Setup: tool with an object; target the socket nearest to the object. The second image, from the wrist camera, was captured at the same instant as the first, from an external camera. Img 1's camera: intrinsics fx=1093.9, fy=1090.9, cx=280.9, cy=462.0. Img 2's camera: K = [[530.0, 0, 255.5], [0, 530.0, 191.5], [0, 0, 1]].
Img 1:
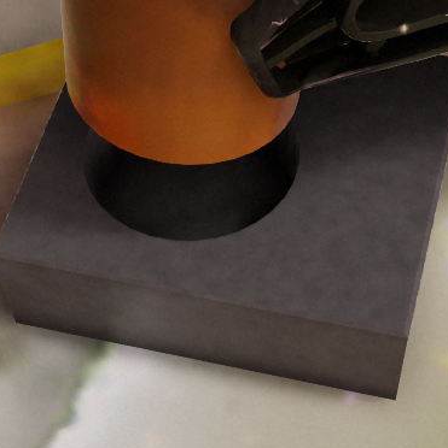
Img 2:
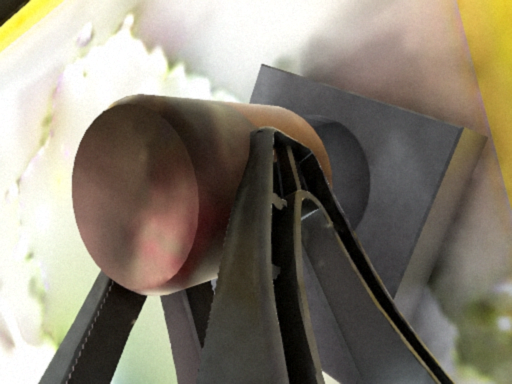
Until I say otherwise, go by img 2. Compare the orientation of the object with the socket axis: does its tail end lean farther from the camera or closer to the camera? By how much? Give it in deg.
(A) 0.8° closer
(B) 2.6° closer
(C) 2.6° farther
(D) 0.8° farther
B
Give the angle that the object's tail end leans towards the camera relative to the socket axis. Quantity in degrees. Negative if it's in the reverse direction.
2.6
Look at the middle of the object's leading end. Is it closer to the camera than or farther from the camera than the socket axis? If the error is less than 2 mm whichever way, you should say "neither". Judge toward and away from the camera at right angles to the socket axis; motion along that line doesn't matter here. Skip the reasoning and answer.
neither
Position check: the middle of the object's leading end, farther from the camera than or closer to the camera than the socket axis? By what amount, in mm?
1 mm farther
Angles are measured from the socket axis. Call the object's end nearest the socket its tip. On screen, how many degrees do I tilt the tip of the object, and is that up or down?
6.3°, down
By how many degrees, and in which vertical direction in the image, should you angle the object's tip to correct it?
6.3° down
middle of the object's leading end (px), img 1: [184, 78]
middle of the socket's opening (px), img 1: [191, 153]
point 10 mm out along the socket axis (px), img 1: [186, 107]
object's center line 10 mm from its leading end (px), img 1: [186, 21]
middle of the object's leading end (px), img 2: [264, 181]
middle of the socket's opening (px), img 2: [305, 184]
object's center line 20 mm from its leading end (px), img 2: [206, 188]
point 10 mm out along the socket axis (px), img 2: [283, 182]
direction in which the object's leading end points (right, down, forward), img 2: [0.58, -0.08, 0.81]
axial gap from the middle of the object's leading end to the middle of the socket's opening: 17 mm
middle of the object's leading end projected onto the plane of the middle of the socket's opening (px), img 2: [304, 184]
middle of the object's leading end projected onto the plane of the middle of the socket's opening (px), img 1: [192, 155]
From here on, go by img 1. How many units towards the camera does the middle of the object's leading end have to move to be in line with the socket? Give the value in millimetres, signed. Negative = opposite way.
-1
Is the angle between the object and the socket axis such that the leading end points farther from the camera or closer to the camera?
closer
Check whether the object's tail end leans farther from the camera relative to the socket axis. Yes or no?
yes
